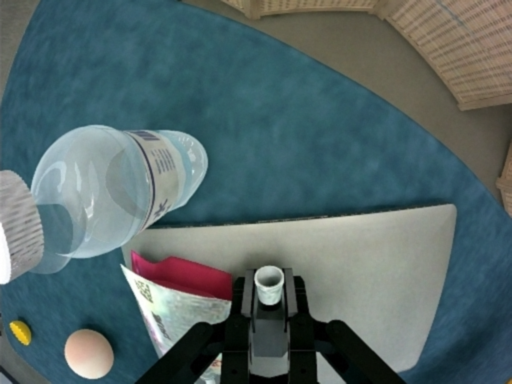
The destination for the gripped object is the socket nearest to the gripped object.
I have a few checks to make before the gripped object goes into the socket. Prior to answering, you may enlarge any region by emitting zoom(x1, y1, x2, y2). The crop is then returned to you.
zoom(210, 240, 310, 340)
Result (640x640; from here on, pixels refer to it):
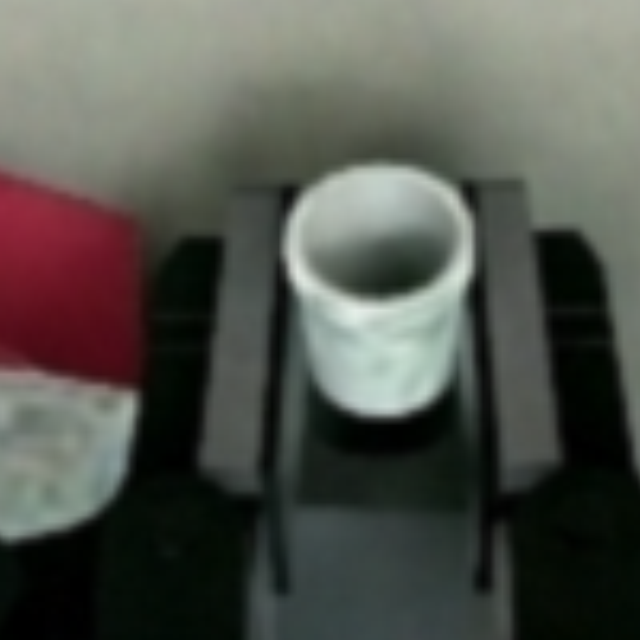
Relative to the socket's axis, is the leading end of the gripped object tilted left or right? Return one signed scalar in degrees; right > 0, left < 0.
1
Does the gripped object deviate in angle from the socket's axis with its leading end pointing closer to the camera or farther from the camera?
Farther
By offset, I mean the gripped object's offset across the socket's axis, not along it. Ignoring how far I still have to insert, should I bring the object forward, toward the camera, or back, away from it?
I should bring it back.
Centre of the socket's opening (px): (380, 410)
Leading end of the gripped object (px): (383, 362)
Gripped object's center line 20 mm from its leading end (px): (379, 246)
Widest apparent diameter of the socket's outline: 158 px
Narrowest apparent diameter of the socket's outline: 92 px
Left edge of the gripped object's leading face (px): (310, 363)
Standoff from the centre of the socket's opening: 10.2 mm
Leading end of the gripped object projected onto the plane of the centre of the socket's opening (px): (383, 440)
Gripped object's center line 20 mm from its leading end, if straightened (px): (381, 193)
